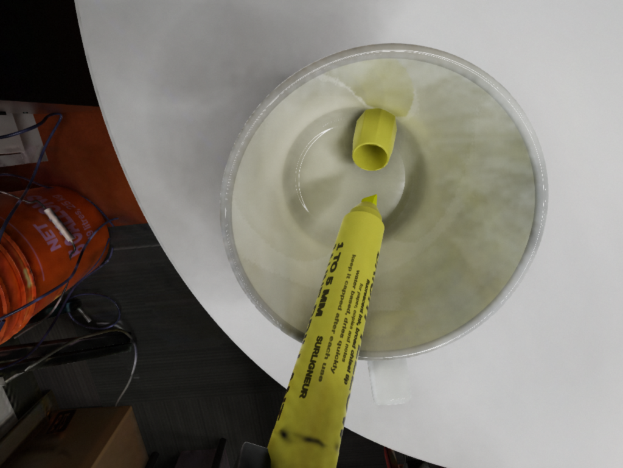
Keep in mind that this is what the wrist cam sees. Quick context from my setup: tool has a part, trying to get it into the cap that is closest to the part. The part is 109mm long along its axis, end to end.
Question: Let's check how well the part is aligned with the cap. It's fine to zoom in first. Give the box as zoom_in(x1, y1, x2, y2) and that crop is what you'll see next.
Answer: zoom_in(290, 130, 470, 310)
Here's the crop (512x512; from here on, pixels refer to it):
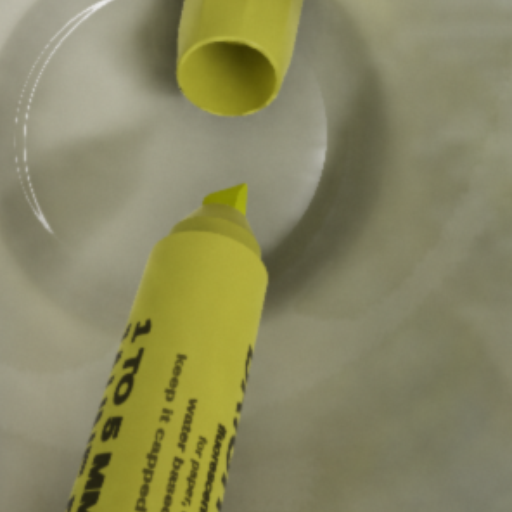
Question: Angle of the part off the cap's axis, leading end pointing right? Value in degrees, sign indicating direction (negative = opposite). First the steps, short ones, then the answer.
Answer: Leading end at [233, 185]
30 mm back along its center line: [188, 357]
If it were straight, that would be at [202, 362]
The difference has a component of 14.4 px left
At about 8.13 px/mm, that's 14.4 / 8.13 = 1.8 mm
Its back end leans asin(1.8 / 30) = 3° that way, so its leading end points right
So: 3
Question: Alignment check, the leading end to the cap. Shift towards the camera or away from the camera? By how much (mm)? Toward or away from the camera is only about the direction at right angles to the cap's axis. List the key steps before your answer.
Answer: Leading end at [233, 185], cap at [227, 78]
Gap along the axis ≈ 21.2 mm
Pushed straight in, it lands at [251, 84]
Its miss has a component of 2.1 px away from the camera
Scale that way ≈ 5.0 px/mm
Offset = 2.1 / 5.0 = 0.4 mm
So: towards, 0.4 mm
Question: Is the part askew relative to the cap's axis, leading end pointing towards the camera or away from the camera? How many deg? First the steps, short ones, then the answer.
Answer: Leading end at [233, 185]
30 mm back along its center line: [188, 357]
If it were straight, that would be at [202, 362]
The difference has a component of 2.0 px towards the camera
At about 4.29 px/mm, that's 2.0 / 4.29 = 0.5 mm
Its back end leans asin(0.5 / 30) = 1° that way, so its leading end points away from the camera
So: away, 1°
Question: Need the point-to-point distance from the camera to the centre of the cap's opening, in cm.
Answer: 15.7 cm
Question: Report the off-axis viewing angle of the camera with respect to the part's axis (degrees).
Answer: 47°
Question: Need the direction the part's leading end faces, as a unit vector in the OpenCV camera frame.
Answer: [0.29, -0.77, 0.56]
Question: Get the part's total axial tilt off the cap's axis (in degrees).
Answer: 4°
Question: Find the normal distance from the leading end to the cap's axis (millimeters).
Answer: 3.7 mm
